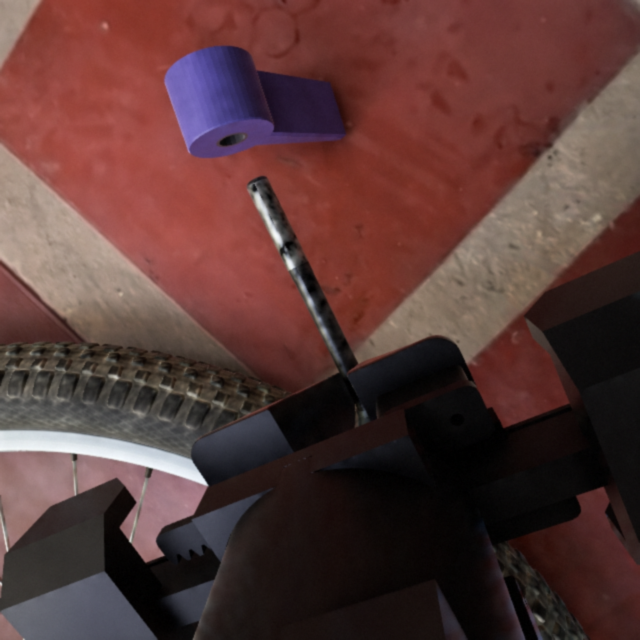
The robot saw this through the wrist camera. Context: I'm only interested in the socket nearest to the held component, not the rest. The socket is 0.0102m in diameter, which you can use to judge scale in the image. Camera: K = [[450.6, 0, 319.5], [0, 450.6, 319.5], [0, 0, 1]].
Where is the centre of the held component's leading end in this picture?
(255, 180)

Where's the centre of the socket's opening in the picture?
(232, 139)

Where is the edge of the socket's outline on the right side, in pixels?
(245, 135)

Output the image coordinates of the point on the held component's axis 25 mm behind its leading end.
(284, 237)

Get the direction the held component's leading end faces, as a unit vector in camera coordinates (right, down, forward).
[-0.44, -0.89, -0.09]

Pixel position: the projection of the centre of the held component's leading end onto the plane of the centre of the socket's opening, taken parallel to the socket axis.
(242, 139)

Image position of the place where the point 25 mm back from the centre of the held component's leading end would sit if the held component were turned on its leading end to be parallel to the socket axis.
(276, 241)

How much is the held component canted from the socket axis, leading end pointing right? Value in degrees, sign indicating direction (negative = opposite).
-8

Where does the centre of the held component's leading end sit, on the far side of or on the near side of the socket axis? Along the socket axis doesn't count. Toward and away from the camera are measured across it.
Far side

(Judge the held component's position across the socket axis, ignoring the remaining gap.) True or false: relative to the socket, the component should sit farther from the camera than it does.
False
